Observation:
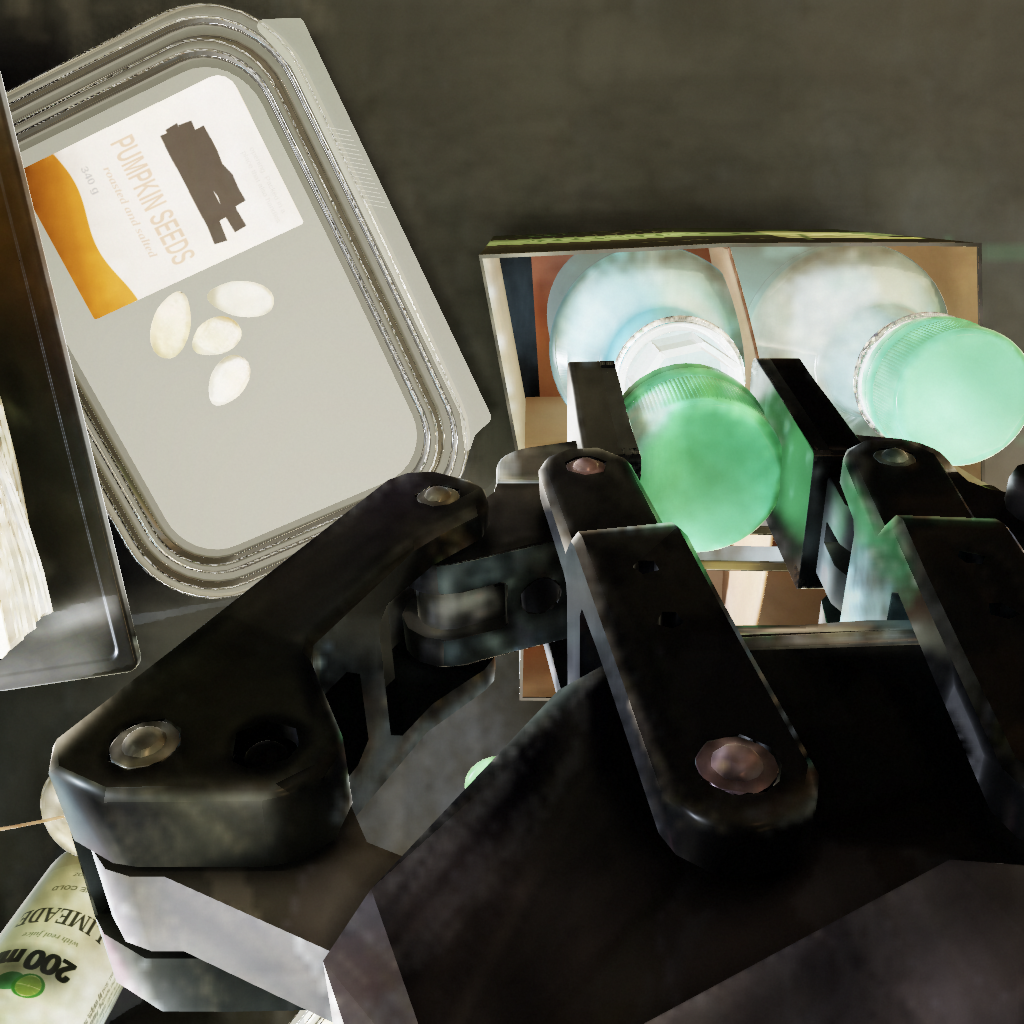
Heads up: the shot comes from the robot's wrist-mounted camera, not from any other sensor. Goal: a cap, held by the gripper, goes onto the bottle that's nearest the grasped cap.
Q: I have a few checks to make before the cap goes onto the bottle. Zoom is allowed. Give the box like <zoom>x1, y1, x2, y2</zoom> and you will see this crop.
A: <zoom>520, 240, 830, 550</zoom>
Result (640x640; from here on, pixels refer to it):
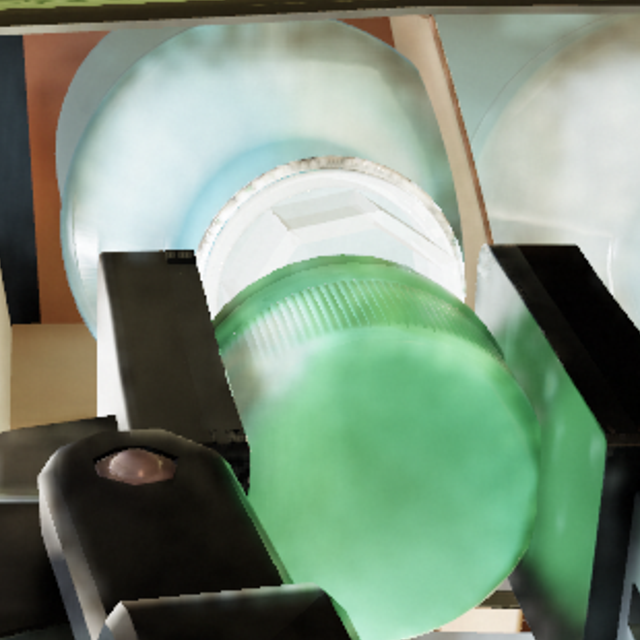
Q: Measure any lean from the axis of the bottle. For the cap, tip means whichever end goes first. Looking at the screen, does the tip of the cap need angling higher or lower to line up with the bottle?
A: Lower
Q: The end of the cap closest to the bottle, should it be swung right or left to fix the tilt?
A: It should be swung right.
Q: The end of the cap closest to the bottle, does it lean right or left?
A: It leans left.
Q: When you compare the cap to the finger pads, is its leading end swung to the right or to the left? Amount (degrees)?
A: 0°
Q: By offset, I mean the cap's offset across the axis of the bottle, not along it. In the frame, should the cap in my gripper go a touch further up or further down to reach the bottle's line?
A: up
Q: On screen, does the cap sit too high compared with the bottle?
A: No
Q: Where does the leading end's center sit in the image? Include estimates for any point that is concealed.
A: (334, 403)
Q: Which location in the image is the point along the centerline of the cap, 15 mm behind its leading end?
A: (367, 475)
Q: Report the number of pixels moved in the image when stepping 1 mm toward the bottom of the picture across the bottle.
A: 11.4
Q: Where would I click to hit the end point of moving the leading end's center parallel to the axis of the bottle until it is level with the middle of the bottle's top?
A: (305, 360)
